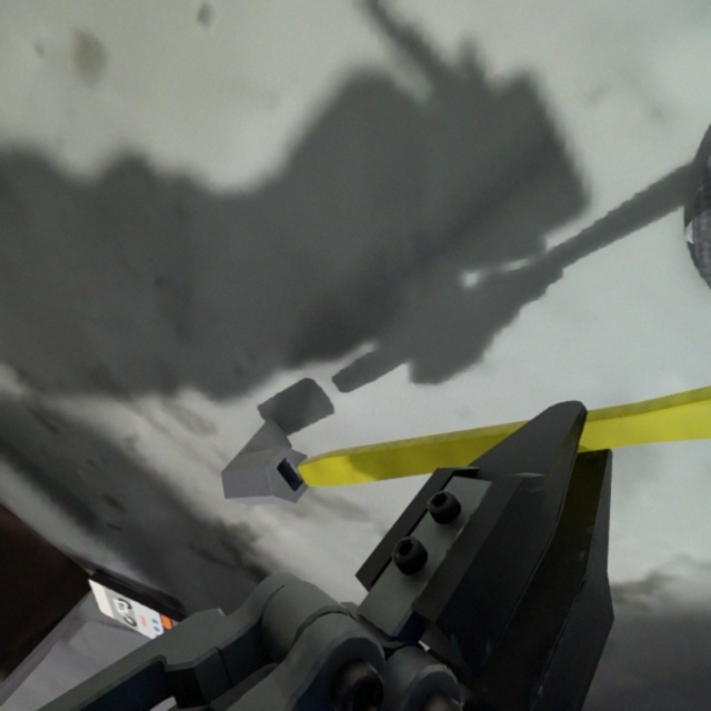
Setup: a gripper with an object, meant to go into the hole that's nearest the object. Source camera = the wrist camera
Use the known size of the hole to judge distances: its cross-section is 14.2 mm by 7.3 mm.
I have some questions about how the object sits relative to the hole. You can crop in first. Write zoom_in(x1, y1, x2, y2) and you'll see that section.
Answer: zoom_in(250, 400, 380, 530)
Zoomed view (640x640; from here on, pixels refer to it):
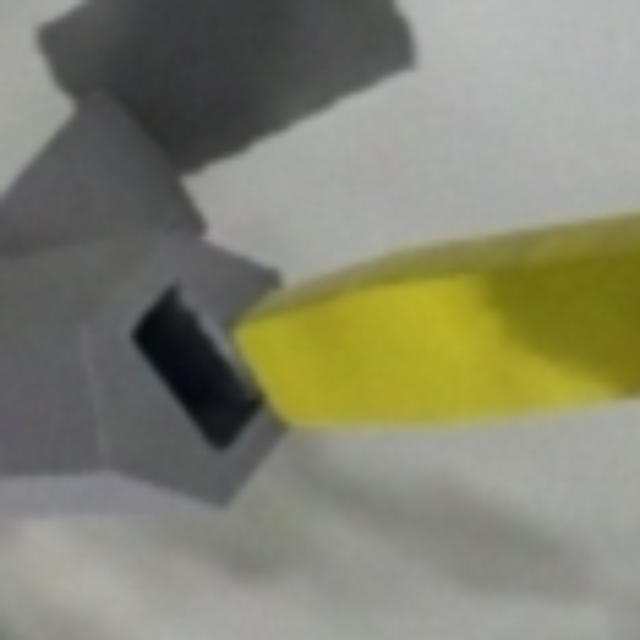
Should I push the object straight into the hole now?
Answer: No. Twist the object 7 degrees counterclockwise, as seen from its back end. Then guide it straight in.
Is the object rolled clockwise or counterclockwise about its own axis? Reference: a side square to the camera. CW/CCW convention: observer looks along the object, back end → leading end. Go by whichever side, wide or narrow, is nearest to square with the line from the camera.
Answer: Counterclockwise
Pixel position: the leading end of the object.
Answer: [275, 358]
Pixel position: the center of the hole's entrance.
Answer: [199, 366]
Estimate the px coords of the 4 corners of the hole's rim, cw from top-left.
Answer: [179, 275], [270, 397], [220, 458], [125, 333]
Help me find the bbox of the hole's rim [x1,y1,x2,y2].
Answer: [125, 275, 270, 458]
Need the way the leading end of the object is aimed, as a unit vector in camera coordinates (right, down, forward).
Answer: [-0.67, 0.28, 0.69]
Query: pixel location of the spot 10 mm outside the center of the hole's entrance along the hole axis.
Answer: [267, 358]
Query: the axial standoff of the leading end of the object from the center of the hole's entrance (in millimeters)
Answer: 11.1 mm
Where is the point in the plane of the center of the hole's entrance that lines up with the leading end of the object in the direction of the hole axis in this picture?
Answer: [200, 367]
